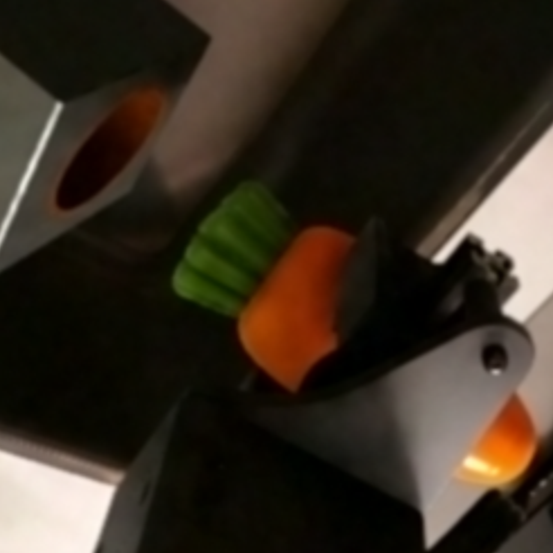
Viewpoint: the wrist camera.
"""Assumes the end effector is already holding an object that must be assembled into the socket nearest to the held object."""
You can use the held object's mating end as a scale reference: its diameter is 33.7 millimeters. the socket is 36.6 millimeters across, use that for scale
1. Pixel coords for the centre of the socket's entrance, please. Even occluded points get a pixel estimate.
[110, 150]
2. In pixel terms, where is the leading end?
[201, 223]
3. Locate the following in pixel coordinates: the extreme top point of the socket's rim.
[159, 93]
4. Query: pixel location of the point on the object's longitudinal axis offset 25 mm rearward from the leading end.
[288, 287]
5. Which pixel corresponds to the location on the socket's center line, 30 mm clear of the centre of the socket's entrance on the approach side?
[205, 229]
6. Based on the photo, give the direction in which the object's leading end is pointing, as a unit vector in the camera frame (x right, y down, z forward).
[-0.81, -0.59, 0.05]
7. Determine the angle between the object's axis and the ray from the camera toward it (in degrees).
83
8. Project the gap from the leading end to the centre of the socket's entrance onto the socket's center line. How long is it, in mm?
29.2 mm
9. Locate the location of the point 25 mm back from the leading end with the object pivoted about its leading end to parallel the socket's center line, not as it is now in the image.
[284, 292]
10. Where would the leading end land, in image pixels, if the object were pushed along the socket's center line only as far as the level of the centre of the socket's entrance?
[106, 146]
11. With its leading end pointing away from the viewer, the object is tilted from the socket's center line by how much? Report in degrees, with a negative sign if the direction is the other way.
-4
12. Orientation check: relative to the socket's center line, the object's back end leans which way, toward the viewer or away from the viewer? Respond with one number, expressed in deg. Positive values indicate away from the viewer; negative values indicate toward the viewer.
4
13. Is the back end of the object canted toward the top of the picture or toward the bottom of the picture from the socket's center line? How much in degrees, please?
3° up
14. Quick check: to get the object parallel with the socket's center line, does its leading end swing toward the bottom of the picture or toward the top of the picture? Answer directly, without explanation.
up
